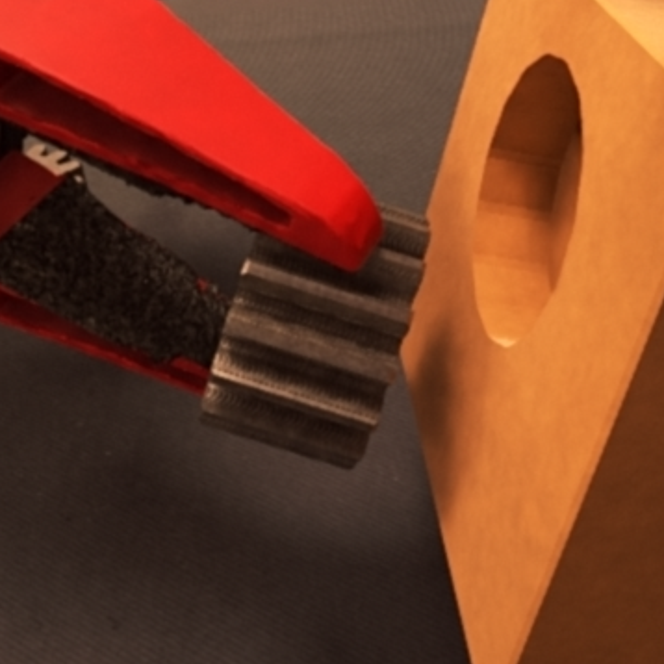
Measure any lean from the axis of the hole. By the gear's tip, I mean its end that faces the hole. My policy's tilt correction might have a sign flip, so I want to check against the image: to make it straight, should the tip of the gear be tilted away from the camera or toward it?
The tip should be tilted away from the camera.
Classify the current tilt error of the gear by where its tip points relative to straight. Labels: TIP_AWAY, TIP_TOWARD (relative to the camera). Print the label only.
TIP_TOWARD
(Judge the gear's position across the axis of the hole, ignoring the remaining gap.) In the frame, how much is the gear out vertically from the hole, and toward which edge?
25 mm, toward the bottom edge
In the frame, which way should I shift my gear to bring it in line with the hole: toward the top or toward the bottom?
top
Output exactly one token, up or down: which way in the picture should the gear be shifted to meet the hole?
up
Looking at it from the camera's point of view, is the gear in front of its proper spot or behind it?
behind
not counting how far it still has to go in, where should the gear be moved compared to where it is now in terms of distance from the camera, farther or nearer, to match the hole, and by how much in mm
nearer, 18 mm
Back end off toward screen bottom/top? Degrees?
Toward screen top, 9°
